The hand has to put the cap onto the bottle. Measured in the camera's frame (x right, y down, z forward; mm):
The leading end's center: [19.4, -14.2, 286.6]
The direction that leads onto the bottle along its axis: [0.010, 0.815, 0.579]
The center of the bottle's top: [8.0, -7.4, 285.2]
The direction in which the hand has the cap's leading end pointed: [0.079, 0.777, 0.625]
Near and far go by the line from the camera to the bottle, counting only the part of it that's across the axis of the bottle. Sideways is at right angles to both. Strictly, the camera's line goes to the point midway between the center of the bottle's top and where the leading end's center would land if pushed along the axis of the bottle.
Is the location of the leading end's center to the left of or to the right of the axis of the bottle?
Right

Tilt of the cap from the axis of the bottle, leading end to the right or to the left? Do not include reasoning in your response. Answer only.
Right

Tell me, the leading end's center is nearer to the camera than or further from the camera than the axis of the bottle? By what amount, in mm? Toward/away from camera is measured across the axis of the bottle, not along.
5.7 mm further

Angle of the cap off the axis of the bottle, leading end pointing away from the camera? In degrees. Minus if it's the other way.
3.6
